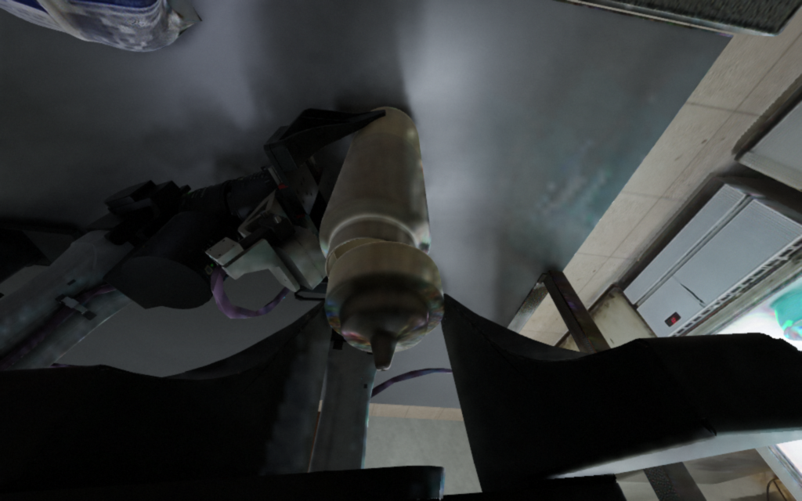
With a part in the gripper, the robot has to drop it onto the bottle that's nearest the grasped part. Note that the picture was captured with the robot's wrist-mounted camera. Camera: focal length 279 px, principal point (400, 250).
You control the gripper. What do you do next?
Swing the part's rear end 3.2 degrees left, pivoting on its leading end. Move the part 7.7 mm left and 2.8 mm farther from the camera. Then slide it straight on.
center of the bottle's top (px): (371, 273)
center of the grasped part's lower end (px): (385, 282)
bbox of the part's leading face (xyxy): [329, 240, 439, 315]
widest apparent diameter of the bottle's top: 94 px
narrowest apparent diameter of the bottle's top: 65 px
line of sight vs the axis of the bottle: 45.8 degrees
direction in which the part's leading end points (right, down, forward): [-0.05, -0.66, 0.75]
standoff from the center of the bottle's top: 9.0 mm
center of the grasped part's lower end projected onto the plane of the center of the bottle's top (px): (385, 270)
